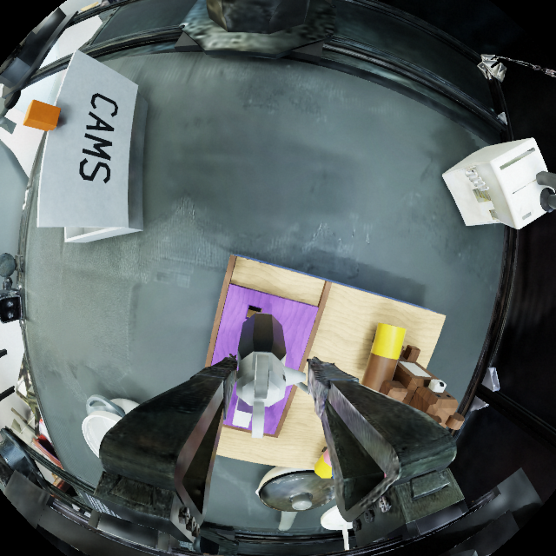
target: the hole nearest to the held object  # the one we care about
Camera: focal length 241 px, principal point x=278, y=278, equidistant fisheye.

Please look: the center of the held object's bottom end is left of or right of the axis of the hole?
right

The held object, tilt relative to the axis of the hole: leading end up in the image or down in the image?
up

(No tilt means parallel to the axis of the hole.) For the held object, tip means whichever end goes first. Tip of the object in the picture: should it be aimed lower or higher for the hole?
lower

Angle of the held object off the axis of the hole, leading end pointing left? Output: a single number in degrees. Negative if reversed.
0.2

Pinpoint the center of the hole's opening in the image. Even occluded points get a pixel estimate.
x=254, y=313

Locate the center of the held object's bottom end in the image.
x=262, y=317

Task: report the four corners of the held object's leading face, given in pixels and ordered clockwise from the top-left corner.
x=257, y=311, x=268, y=312, x=267, y=322, x=256, y=321

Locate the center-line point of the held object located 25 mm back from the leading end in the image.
x=262, y=332

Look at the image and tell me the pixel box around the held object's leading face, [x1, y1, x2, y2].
[256, 311, 268, 322]

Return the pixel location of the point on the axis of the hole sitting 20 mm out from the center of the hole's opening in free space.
x=252, y=320

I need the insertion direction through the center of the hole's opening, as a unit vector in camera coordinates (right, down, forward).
[-0.04, -0.11, 0.99]

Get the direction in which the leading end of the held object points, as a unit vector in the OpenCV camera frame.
[-0.05, -0.25, 0.97]

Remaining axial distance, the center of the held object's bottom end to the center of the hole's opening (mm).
Hard to tell when looking along the axis: probably 0 to 11 mm. A look from the side would help.

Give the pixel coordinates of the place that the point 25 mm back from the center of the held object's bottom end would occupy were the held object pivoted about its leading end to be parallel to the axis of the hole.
x=261, y=327

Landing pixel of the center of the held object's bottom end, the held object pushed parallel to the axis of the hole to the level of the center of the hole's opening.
x=262, y=314
